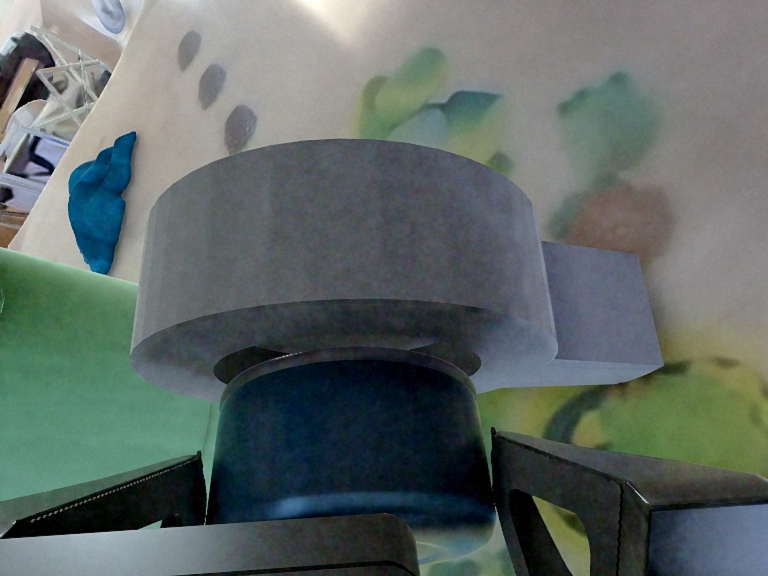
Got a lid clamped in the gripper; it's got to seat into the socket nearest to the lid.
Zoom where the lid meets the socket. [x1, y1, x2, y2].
[120, 116, 580, 576]
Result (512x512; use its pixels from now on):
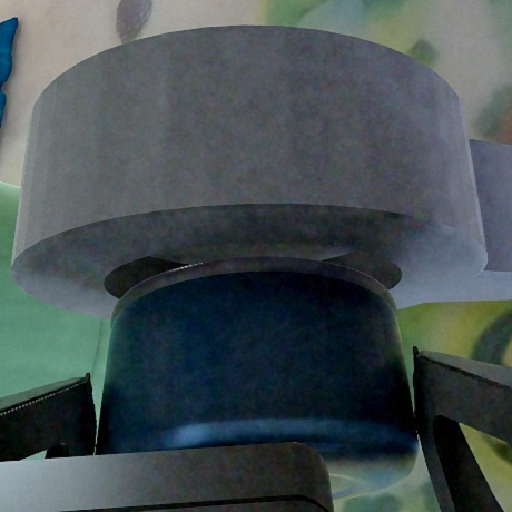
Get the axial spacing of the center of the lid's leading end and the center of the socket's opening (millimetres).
8 mm
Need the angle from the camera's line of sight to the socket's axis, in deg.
76°
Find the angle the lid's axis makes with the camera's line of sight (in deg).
68°
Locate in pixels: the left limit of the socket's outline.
(107, 291)
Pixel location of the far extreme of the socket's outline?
(255, 315)
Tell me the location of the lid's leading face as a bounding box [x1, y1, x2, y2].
[112, 253, 396, 364]
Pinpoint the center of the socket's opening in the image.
(255, 286)
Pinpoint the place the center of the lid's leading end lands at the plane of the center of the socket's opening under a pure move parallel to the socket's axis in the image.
(255, 286)
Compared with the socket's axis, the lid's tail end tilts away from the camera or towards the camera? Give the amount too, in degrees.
Towards, 11°
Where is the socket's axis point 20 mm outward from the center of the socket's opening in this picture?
(257, 366)
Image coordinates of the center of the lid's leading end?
(256, 319)
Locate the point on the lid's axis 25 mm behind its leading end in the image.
(258, 420)
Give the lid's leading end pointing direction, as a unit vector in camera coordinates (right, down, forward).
[-0.05, -0.84, 0.55]
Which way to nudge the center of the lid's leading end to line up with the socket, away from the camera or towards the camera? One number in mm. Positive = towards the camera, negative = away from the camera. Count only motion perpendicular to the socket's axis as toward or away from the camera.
-1
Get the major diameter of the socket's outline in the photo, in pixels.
298 px
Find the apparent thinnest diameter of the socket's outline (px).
73 px
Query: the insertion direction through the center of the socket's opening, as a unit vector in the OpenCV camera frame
[-0.04, -0.93, 0.38]
